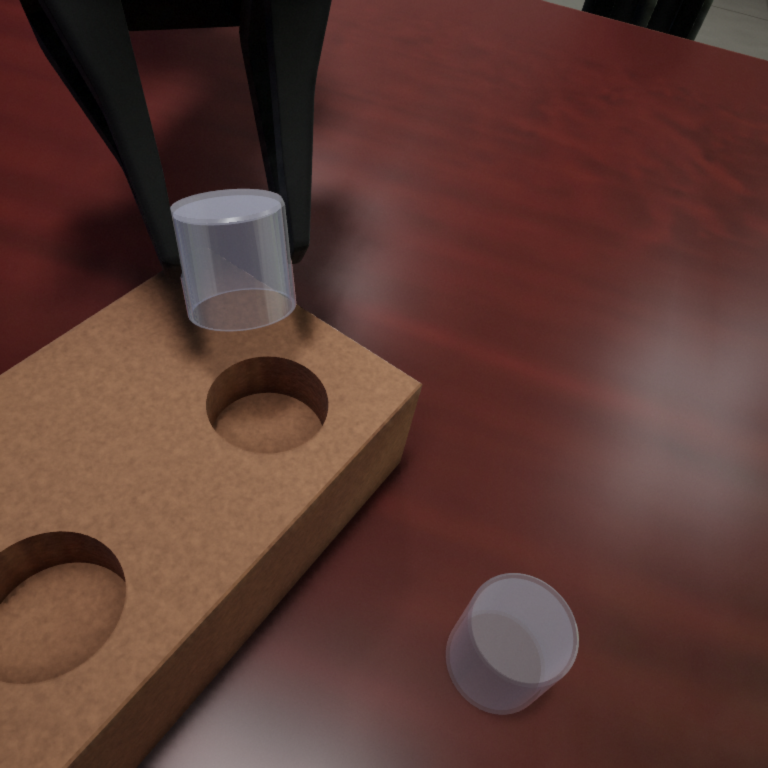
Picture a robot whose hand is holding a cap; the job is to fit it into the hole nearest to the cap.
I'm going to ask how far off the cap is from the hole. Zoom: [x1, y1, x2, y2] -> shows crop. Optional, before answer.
[80, 130, 450, 500]
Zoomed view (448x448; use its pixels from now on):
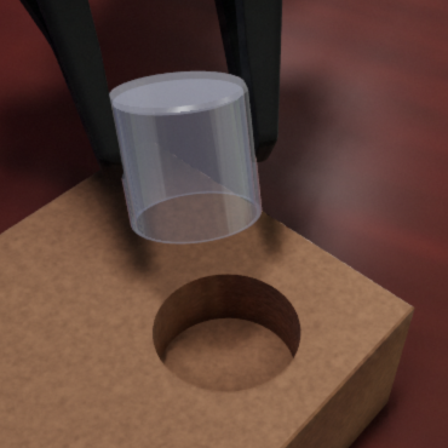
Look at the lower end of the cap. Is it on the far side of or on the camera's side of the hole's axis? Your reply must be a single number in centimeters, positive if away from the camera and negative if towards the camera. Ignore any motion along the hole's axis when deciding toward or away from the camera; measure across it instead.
1.72
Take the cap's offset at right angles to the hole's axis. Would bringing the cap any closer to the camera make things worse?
No
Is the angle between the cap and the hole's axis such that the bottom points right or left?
Right
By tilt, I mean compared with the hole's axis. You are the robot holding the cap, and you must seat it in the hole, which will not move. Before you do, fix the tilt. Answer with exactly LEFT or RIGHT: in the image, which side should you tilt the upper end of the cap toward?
RIGHT
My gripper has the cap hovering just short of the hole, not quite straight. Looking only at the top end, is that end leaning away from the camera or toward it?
Away from the camera.
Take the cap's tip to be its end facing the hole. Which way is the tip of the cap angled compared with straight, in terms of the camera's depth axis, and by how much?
Toward the camera, 22°
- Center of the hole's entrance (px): (227, 329)
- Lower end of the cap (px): (197, 216)
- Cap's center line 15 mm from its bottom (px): (185, 141)
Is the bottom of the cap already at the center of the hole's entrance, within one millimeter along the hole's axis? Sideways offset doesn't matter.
No
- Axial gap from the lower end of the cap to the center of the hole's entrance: 1.41 cm
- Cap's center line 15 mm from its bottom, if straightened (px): (194, 157)
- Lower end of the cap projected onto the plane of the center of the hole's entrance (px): (198, 263)
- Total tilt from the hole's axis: 23°
